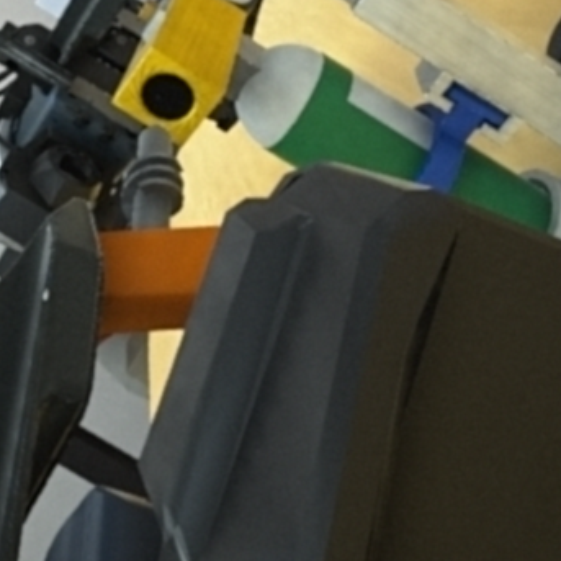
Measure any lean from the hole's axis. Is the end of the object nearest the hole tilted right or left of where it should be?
left

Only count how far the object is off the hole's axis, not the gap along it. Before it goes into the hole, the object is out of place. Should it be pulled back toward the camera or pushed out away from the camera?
Pushed out

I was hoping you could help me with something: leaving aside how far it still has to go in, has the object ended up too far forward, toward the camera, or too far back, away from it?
forward

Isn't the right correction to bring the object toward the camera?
No
